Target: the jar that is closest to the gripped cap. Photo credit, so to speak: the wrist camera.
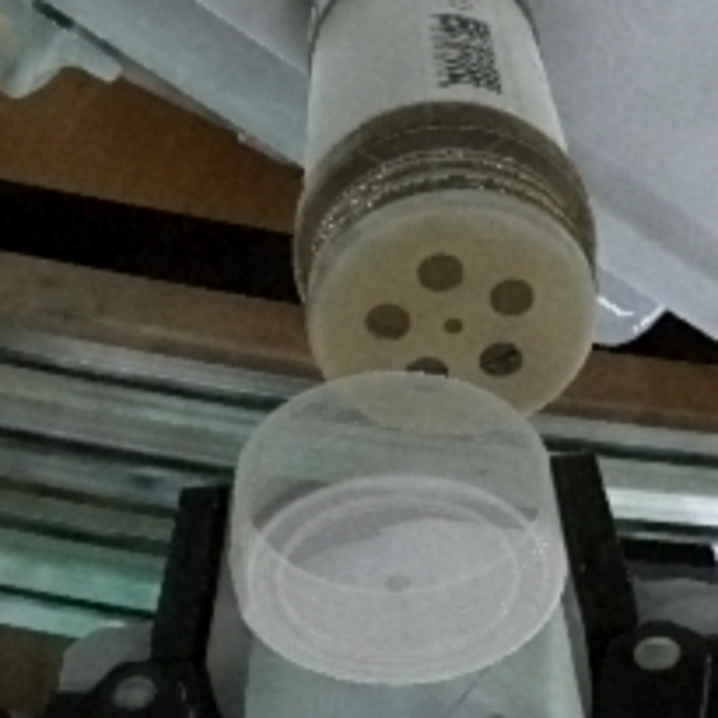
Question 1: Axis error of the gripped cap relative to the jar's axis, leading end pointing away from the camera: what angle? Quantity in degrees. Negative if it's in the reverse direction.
-2

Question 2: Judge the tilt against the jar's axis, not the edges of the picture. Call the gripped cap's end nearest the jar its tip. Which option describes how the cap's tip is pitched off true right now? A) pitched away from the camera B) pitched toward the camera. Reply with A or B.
B

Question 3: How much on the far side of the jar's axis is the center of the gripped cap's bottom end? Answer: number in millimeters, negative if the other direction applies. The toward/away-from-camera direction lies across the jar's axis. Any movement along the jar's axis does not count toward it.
21

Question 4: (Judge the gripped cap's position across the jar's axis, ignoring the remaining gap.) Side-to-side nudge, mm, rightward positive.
10 mm

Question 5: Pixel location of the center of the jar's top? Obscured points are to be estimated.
(454, 327)

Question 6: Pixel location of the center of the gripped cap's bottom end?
(394, 491)

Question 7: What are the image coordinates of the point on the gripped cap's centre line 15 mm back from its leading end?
(397, 570)

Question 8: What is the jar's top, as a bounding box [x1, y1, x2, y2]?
[306, 201, 598, 438]

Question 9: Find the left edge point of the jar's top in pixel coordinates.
(306, 339)

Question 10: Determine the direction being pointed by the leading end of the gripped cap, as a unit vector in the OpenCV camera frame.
[-0.07, -0.42, 0.90]

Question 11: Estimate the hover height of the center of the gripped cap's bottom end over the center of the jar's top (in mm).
8 mm

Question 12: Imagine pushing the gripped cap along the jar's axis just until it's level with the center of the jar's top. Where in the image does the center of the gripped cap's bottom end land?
(391, 454)
